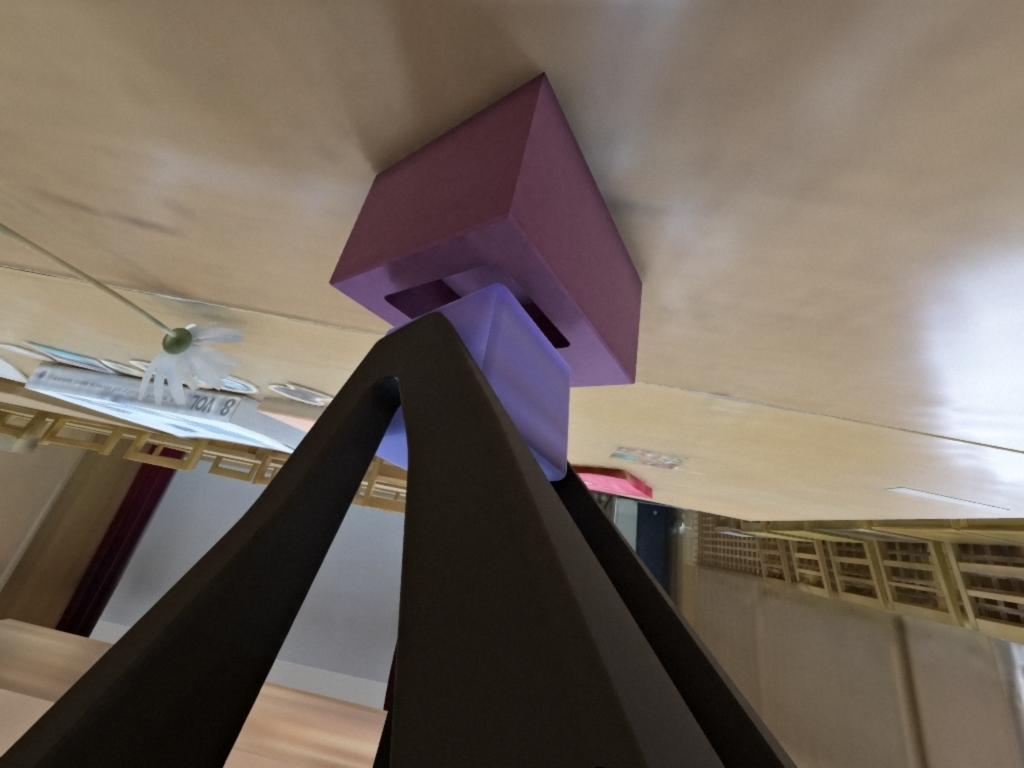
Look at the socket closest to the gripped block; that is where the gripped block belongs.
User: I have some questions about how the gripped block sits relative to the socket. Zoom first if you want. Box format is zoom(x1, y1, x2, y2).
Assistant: zoom(300, 100, 630, 430)
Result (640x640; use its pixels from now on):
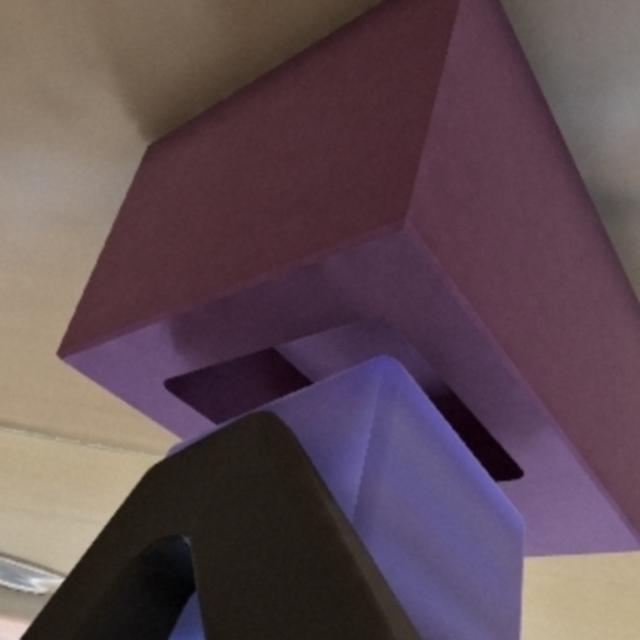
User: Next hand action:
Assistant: Tilt the gripped block's rear end 12.5 deg away from the camera, pivoting on its leading end. Shift the gripped block 2 mm left and 4 mm away from the camera. Then slide it straight in.
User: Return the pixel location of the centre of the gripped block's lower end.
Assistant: [352, 480]
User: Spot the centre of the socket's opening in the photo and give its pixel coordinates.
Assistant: [347, 431]
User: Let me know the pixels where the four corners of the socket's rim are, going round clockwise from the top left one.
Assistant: [156, 382], [384, 313], [529, 478], [326, 502]
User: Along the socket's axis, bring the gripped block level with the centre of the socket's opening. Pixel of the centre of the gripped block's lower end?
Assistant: [367, 418]
